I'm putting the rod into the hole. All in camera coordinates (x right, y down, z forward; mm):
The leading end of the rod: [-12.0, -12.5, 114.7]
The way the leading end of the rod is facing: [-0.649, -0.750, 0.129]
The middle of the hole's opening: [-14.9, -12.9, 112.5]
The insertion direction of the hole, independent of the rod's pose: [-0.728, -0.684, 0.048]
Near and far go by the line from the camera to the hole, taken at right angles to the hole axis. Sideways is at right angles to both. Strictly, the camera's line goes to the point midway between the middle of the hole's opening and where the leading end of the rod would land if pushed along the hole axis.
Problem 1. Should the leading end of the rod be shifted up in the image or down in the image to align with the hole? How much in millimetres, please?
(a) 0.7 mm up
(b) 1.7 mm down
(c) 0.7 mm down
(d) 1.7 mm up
b

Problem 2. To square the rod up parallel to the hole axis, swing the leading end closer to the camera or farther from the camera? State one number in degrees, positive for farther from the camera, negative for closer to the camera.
-5

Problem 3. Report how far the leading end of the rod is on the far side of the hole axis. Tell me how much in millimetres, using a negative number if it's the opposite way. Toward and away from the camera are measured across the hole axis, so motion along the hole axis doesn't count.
2.3

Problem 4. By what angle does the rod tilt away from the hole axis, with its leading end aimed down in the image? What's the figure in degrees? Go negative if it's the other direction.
-6
